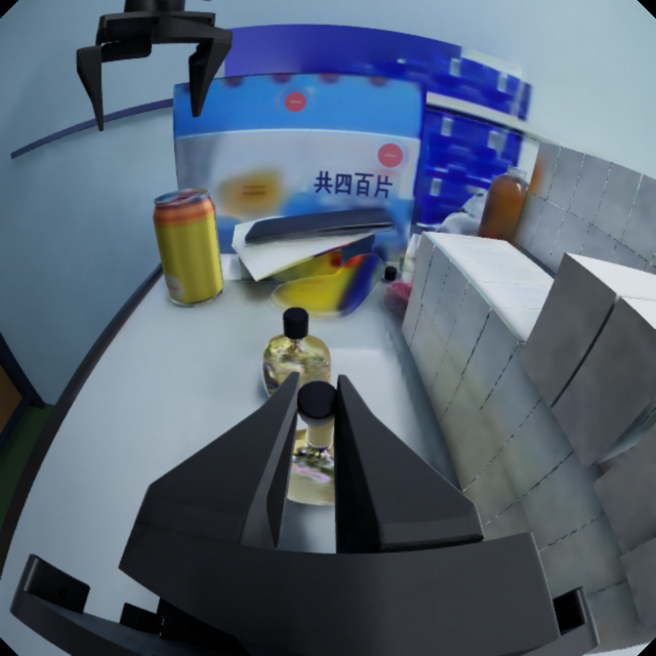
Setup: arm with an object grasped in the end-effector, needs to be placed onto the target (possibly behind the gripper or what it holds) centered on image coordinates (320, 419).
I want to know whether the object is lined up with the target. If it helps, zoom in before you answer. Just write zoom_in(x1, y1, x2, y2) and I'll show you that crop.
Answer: zoom_in(280, 350, 390, 460)
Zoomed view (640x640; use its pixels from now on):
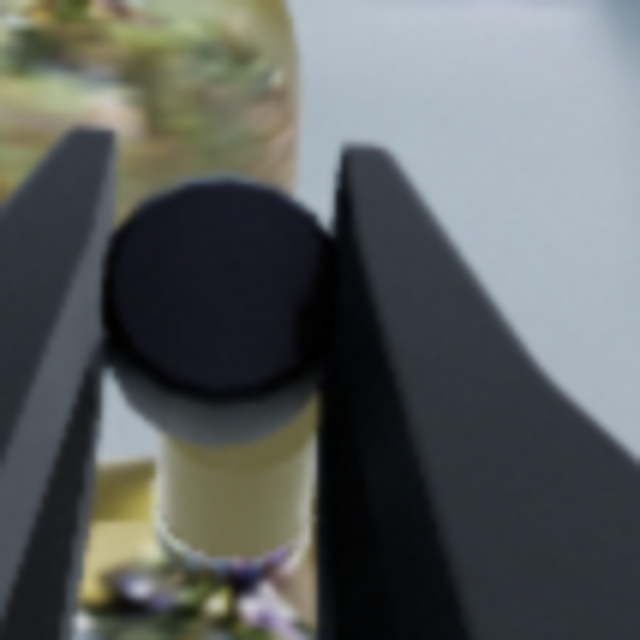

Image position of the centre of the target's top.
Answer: (239, 404)

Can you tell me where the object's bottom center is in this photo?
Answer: (217, 341)

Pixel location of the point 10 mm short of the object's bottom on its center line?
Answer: (221, 301)

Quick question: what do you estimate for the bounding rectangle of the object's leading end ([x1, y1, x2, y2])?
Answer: [105, 235, 330, 449]

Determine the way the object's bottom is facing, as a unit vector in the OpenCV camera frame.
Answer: [-0.05, 0.49, 0.87]

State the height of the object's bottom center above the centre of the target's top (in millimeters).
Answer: 7

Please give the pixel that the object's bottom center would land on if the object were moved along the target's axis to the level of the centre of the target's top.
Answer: (215, 398)

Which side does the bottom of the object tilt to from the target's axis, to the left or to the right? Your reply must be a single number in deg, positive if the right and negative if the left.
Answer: -1

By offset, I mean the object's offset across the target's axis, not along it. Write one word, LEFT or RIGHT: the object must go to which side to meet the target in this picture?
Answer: RIGHT

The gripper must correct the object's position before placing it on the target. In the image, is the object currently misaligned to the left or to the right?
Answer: To the left

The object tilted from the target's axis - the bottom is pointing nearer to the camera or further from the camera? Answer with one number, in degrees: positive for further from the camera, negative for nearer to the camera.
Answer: 24

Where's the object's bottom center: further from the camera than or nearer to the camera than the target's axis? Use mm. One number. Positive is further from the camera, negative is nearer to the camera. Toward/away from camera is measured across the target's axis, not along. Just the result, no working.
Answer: 0

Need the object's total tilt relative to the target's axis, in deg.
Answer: 24
